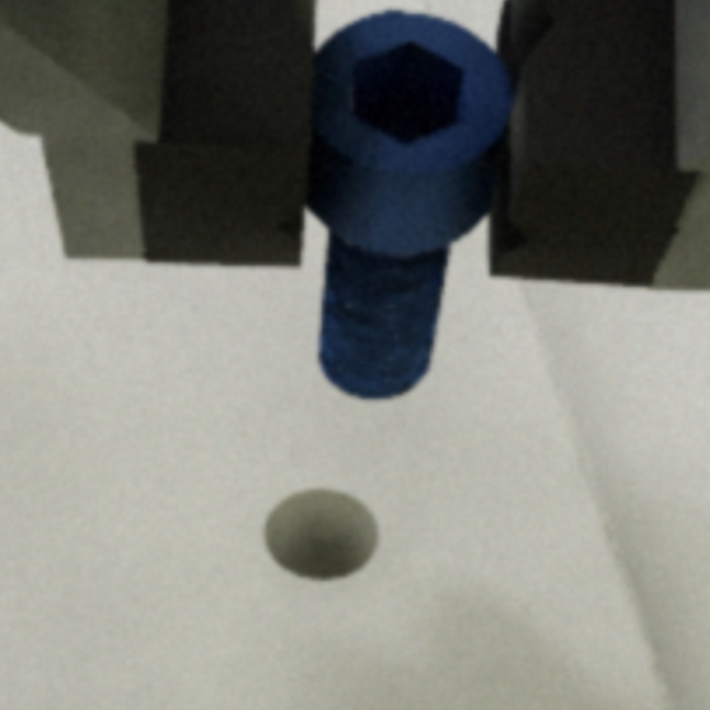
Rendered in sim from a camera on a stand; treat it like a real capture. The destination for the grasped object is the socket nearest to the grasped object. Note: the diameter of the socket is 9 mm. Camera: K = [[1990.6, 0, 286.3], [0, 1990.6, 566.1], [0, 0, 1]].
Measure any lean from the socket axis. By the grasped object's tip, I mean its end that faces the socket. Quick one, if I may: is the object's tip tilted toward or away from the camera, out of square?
Away

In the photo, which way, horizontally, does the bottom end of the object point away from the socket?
Left

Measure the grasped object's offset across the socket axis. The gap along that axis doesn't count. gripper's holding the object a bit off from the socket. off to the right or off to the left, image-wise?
to the right

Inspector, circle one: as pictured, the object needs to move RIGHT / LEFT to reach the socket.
Left
